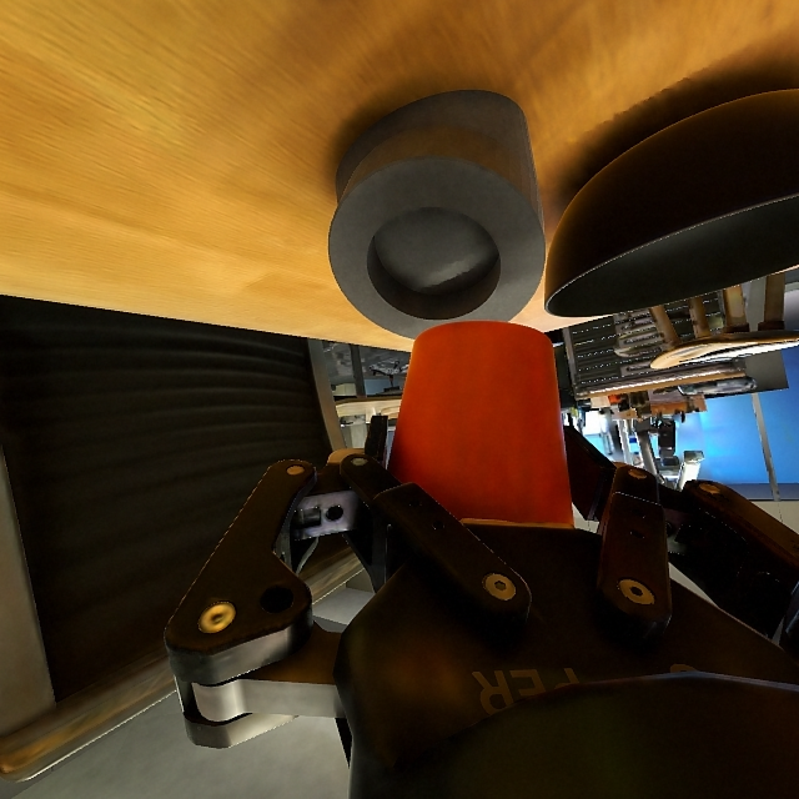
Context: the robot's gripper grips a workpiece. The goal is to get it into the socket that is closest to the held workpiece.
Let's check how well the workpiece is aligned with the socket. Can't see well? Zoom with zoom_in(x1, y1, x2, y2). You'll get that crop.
zoom_in(310, 110, 790, 590)
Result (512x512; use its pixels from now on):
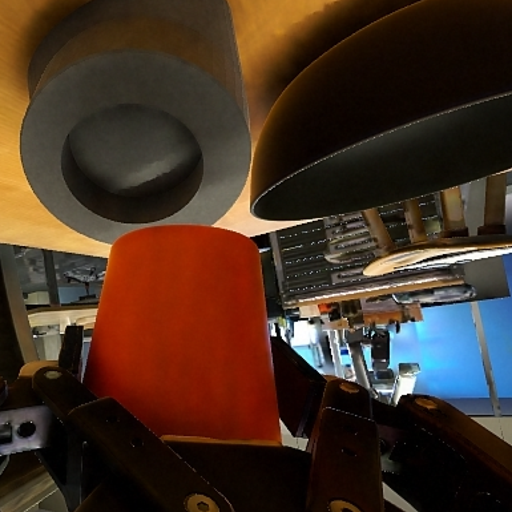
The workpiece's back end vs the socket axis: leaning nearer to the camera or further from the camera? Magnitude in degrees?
Further, 26 degrees
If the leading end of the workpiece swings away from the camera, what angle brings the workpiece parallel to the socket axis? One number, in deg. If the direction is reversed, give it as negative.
+26
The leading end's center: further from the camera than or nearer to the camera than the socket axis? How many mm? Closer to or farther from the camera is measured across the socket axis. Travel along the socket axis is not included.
0 mm
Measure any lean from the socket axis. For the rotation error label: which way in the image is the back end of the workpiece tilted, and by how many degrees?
Right, 3°
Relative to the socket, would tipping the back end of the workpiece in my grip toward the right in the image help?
No
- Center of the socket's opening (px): (130, 172)
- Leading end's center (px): (182, 244)
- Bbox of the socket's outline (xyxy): [61, 103, 203, 223]
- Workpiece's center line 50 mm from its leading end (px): (175, 371)
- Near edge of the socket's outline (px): (133, 103)
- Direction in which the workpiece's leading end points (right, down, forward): [0.08, -0.99, 0.11]
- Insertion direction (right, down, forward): [0.16, -0.84, 0.53]
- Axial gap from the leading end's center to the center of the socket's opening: 42 mm
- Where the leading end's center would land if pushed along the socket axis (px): (186, 175)
